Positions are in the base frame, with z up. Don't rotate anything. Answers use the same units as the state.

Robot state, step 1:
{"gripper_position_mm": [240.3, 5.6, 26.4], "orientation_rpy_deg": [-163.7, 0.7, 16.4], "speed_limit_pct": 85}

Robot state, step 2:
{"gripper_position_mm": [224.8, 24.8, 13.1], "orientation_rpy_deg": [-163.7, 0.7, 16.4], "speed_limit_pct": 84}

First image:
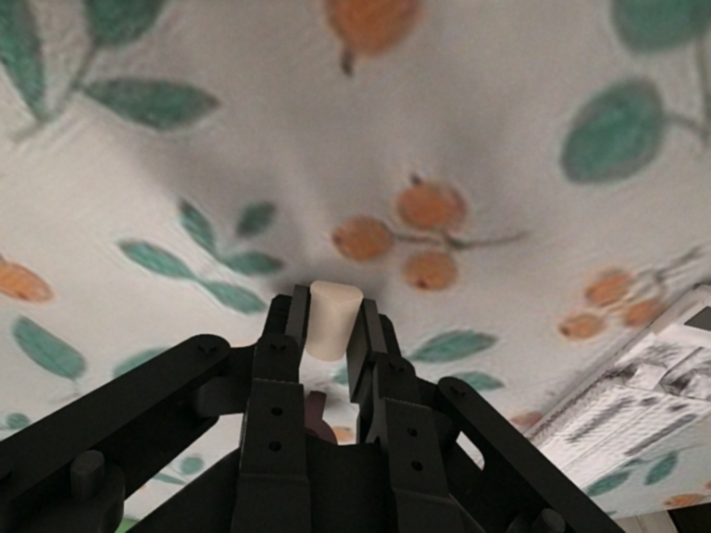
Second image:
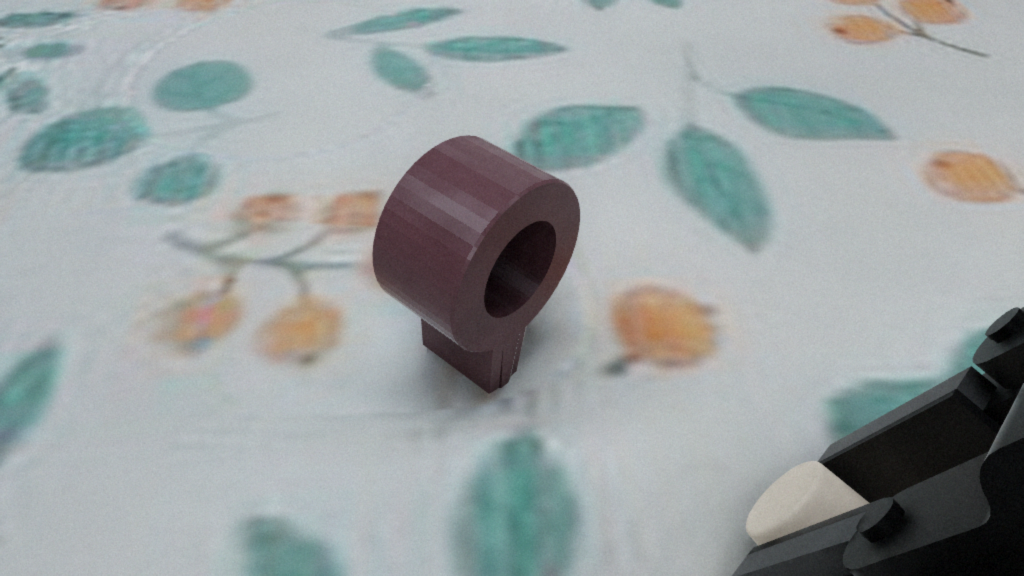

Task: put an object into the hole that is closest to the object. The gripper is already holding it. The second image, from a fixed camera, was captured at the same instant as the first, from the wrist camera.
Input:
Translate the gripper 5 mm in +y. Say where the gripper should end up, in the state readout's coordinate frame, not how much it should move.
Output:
[224.8, 29.8, 13.1]
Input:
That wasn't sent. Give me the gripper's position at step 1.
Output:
[240.3, 5.6, 26.4]
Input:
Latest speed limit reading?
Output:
84%
